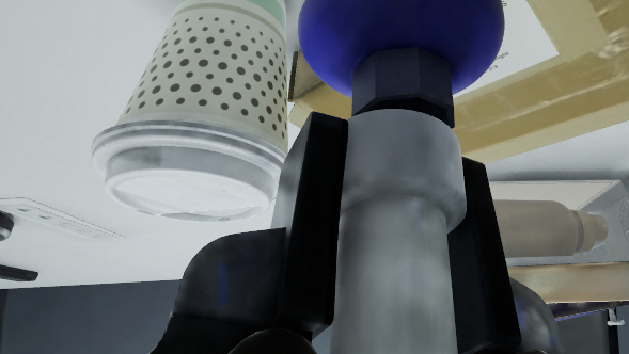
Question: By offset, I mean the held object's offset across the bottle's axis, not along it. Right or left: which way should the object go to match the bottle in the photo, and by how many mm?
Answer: Right, 3.0 mm
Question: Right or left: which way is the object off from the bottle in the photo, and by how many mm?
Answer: Left, 3.0 mm
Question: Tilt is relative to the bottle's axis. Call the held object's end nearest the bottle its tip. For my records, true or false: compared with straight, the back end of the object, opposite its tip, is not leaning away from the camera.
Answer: True
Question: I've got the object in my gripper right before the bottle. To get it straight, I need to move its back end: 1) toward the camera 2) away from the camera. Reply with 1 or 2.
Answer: 2
